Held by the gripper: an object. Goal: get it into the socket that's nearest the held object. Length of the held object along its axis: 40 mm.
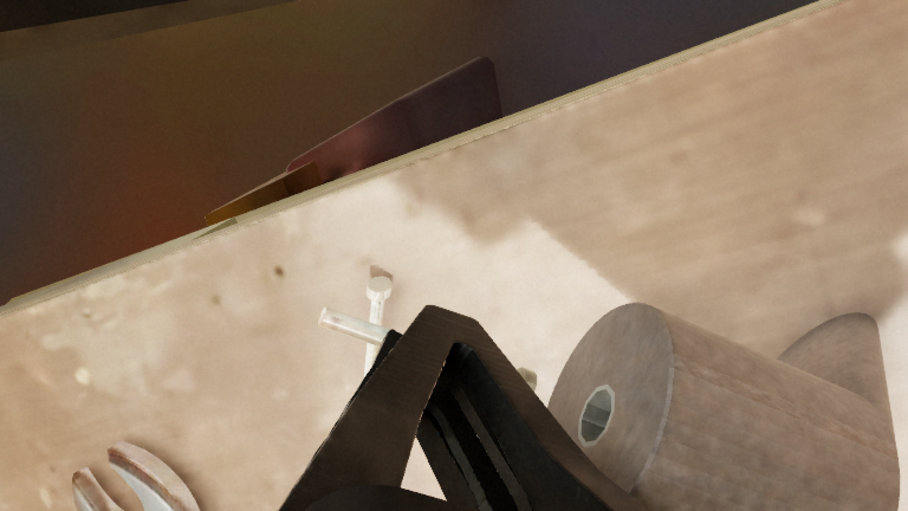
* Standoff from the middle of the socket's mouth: 11.5 mm
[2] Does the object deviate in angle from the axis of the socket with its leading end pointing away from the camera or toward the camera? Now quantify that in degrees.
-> 0°
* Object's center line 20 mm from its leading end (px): (429, 353)
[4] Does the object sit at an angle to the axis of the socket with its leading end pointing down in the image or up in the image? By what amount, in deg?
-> 2° up
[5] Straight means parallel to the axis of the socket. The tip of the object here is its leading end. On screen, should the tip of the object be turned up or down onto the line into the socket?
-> down
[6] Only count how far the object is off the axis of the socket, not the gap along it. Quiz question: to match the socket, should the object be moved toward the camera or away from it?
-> Toward it
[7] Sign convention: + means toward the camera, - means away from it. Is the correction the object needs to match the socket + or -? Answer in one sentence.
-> The correction is +.
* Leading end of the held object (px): (529, 388)
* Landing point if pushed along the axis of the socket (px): (583, 409)
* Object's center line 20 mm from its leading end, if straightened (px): (430, 350)
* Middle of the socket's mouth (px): (595, 415)
